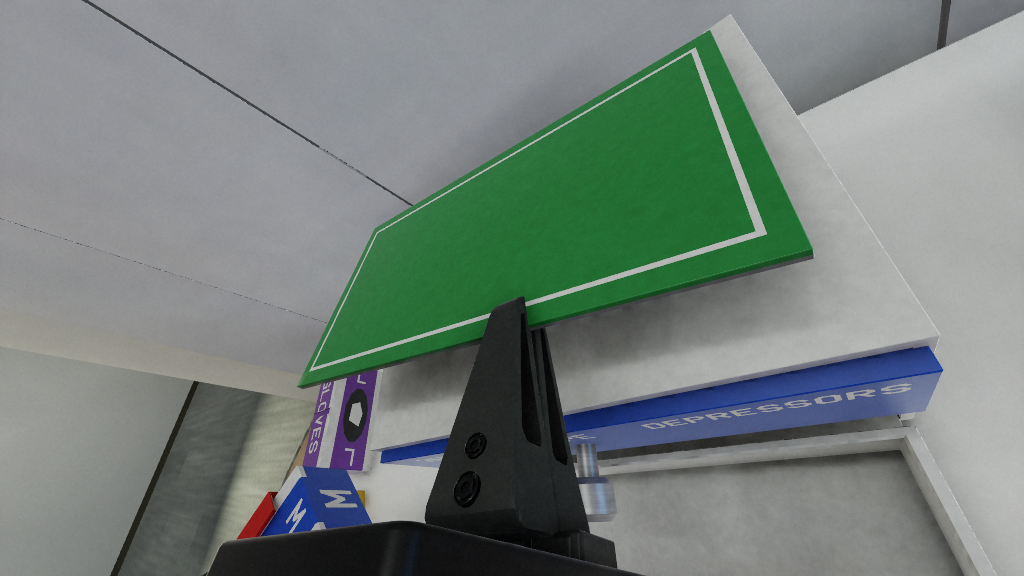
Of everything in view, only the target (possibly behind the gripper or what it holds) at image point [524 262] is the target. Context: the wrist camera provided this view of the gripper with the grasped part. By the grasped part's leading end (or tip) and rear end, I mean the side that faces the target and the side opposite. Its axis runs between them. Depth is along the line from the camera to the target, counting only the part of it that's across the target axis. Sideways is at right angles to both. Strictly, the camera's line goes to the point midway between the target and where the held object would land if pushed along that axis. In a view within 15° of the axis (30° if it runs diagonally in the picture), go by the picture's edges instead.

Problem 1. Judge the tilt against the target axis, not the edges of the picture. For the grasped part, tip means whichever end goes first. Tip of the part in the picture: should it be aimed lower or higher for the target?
higher
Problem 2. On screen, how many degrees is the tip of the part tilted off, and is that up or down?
10°, down
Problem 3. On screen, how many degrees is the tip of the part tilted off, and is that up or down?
10°, down
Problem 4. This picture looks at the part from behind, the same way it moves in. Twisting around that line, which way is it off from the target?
Clockwise.
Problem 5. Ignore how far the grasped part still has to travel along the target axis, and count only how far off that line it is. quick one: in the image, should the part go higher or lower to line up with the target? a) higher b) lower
a
